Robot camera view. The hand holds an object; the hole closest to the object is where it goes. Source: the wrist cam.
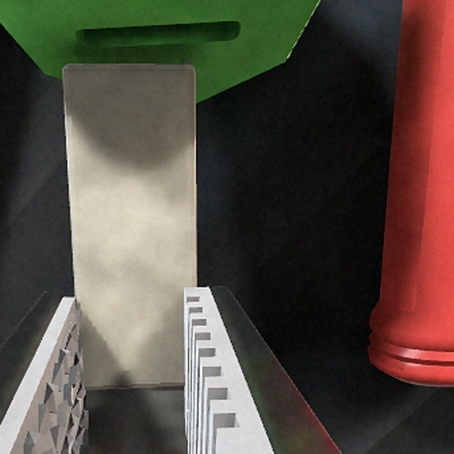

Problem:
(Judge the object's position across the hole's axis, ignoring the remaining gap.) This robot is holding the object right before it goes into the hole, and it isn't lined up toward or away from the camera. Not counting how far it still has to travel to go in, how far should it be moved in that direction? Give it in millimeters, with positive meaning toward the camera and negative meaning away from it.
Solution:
+3 mm
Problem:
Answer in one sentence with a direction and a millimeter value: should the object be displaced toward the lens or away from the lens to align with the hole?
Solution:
It should be displaced 3 mm toward the lens.
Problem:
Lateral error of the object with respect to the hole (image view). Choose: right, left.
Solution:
Left
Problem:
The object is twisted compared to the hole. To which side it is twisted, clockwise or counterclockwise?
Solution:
Clockwise
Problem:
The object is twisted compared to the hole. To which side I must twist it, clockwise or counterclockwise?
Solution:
Counterclockwise
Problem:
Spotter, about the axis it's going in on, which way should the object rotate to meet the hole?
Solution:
Counterclockwise
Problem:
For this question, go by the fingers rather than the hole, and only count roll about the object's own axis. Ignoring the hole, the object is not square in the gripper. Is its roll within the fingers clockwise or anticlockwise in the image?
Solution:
Clockwise
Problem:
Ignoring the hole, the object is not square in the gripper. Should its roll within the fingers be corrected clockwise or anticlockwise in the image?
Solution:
Anticlockwise
